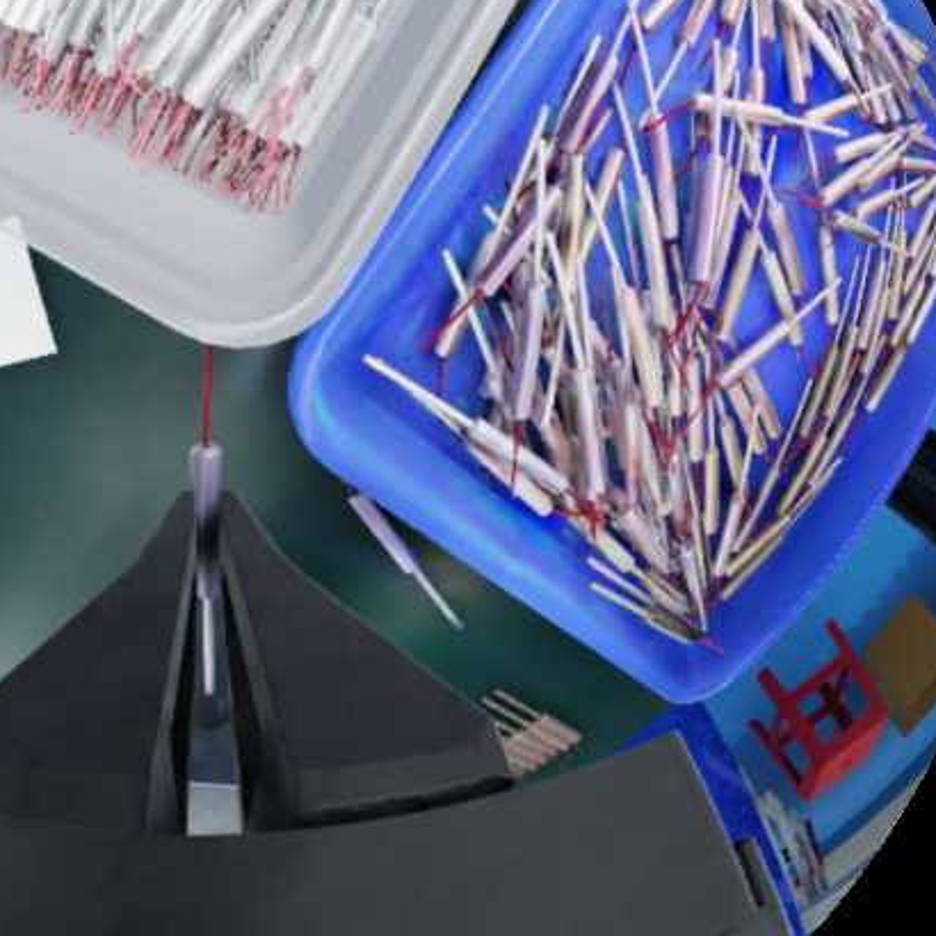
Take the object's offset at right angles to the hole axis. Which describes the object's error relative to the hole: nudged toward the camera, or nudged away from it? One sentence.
It's nudged away from the camera.

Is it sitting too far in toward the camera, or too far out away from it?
Too far out away from it

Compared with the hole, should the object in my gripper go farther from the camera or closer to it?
It should go closer to the camera.

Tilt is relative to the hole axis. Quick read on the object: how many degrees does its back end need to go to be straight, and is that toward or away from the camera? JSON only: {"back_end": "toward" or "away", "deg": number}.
{"back_end": "away", "deg": 2}

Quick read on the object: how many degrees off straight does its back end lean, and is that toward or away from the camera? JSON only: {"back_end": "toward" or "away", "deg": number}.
{"back_end": "toward", "deg": 2}
